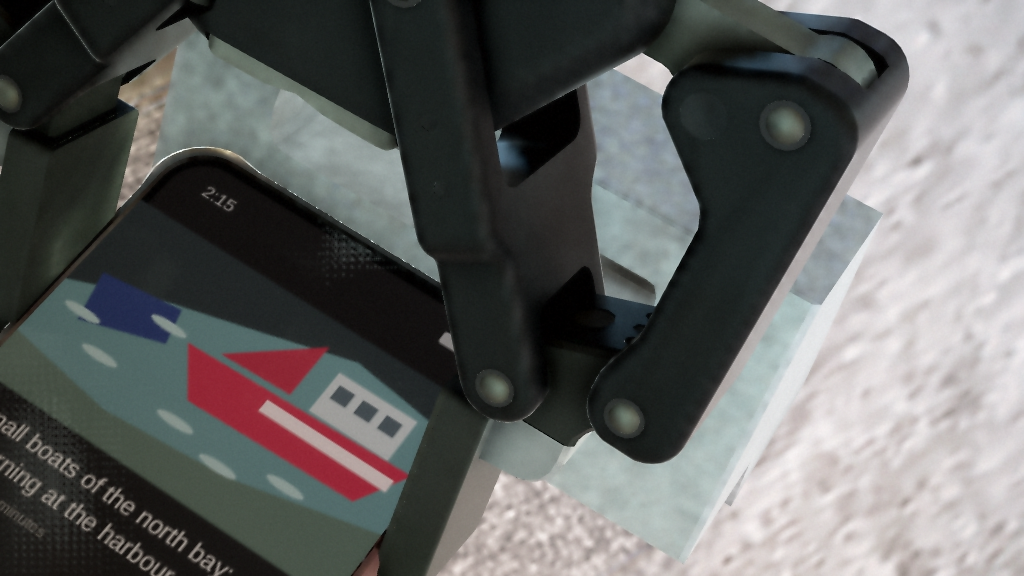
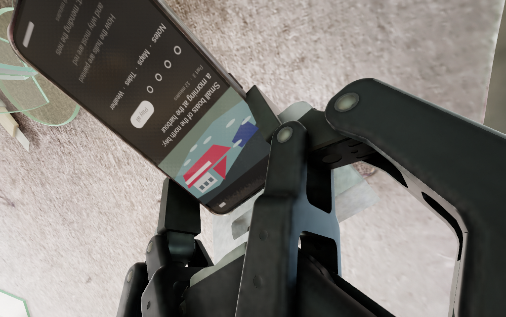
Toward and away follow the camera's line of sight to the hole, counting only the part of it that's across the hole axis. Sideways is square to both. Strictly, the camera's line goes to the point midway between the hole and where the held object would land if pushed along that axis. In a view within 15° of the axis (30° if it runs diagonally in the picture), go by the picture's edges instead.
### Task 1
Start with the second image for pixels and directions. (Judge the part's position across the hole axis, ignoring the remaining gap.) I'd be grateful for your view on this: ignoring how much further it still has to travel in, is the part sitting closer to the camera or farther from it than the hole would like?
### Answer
closer

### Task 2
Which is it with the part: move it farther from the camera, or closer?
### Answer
Move it farther from the camera, 3.1 mm.

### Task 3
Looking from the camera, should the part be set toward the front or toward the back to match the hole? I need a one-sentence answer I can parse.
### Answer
It should be set toward the back.

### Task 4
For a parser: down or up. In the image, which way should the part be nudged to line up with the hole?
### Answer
down

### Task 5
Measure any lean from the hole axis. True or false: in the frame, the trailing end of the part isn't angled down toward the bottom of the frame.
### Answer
True

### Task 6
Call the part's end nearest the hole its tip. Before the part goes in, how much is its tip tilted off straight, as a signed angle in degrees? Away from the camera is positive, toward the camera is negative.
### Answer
-18°
